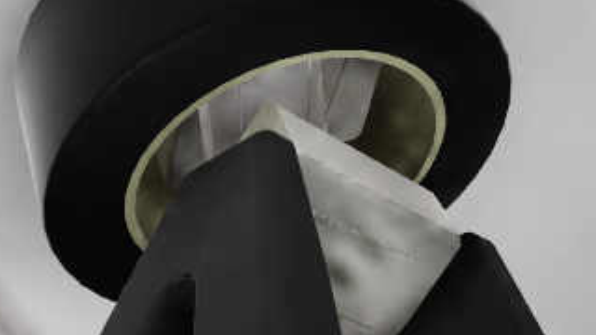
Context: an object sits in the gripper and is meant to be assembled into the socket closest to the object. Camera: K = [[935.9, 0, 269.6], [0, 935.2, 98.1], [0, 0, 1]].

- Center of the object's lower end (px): (312, 219)
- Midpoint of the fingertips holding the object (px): (344, 205)

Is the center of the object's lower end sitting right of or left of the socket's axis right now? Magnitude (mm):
Right, 0.2 mm
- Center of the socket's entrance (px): (291, 176)
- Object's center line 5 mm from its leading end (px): (325, 247)

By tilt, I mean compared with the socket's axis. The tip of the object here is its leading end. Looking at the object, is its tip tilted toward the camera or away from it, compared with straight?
away
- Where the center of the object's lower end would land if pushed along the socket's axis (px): (292, 173)
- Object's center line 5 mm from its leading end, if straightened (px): (328, 254)
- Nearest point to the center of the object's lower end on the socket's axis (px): (311, 221)
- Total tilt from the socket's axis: 15°
